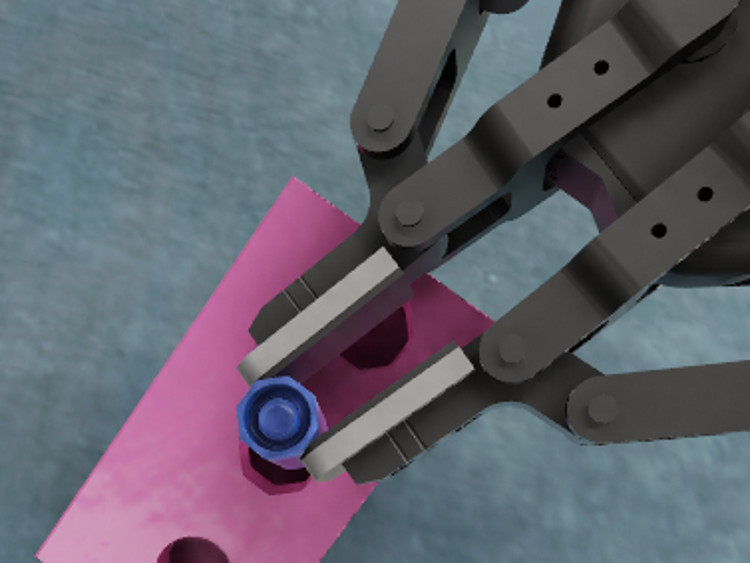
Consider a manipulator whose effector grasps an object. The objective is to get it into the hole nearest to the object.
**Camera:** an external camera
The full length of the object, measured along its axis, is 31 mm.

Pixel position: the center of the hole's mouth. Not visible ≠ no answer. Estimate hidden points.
(279, 454)
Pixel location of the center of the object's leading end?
(295, 435)
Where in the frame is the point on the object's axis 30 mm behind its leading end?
(277, 417)
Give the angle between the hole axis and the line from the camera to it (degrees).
7°
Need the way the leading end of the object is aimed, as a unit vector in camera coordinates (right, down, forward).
[0.14, 0.07, 0.99]
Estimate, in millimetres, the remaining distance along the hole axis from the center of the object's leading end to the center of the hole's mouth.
Can't tell exactly when looking along the axis: probably 0 to 19 mm. A side view would help.
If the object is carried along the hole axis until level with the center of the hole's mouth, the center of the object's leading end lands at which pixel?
(298, 431)
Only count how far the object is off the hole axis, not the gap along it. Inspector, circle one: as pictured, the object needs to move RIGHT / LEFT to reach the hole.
Left
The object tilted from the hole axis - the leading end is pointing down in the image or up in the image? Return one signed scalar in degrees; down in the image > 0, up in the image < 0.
+11
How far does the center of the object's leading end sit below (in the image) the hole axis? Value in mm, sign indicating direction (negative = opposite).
-5.5
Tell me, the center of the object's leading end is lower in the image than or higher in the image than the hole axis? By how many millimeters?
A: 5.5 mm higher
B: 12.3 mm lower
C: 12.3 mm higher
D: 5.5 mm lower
A
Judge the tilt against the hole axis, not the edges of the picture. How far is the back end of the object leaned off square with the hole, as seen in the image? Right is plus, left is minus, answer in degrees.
-3°
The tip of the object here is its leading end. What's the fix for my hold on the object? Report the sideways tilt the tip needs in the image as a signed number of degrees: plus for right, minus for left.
-3°
